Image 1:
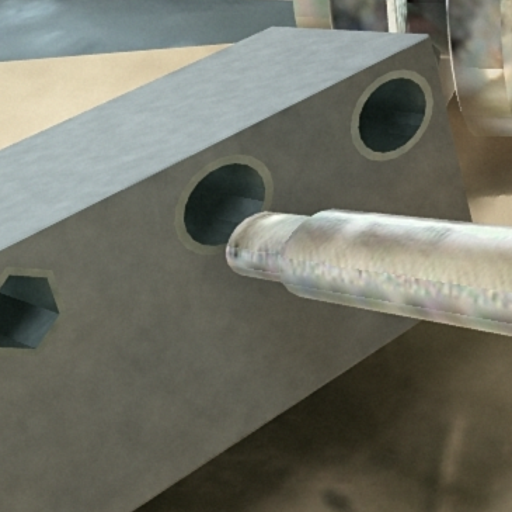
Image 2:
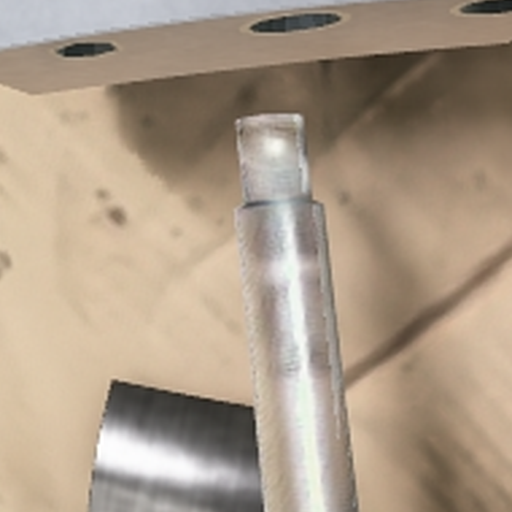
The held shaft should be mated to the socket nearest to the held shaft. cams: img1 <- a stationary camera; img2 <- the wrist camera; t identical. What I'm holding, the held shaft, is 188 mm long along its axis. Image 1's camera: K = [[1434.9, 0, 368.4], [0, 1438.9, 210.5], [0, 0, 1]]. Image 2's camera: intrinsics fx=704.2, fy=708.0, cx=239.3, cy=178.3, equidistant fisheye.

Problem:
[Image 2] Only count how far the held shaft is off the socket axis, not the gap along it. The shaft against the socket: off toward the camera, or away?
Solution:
away

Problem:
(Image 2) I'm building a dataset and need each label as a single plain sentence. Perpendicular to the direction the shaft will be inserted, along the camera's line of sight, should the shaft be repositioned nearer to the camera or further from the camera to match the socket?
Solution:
It should be repositioned nearer to the camera.

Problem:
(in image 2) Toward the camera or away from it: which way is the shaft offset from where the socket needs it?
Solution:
Away

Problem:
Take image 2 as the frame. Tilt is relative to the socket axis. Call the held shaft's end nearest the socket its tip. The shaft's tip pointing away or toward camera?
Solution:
away

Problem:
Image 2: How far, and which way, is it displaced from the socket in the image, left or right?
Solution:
6.7 mm left
